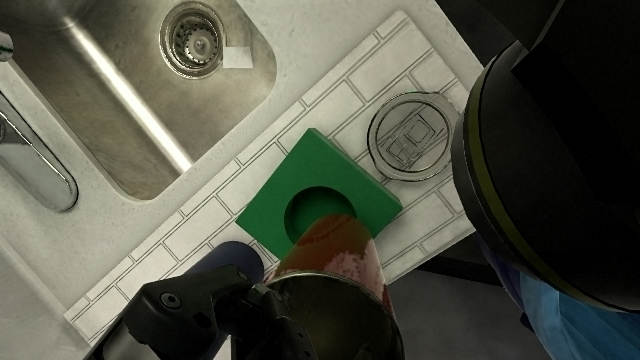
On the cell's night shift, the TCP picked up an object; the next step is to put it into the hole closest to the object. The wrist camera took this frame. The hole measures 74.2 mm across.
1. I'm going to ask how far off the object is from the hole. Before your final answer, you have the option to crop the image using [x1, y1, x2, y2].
[170, 70, 460, 360]
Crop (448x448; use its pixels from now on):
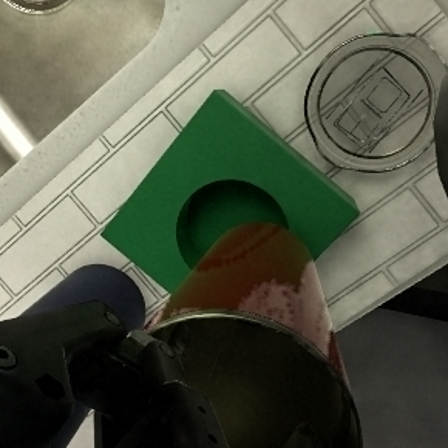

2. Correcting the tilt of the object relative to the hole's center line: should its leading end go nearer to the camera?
Yes

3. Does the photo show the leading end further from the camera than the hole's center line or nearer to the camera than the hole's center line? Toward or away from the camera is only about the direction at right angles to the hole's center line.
Further
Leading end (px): (260, 274)
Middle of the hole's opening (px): (231, 235)
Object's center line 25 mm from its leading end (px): (256, 290)
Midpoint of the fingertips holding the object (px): (231, 391)
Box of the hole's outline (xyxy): [176, 179, 289, 289]
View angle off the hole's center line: 21 degrees
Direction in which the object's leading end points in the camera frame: [0.14, -0.15, 0.98]
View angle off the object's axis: 22 degrees

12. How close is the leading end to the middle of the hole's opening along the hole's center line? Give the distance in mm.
Unclear at this size: about 4 to 35 mm. A closer look would help.
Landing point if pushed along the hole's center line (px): (261, 269)
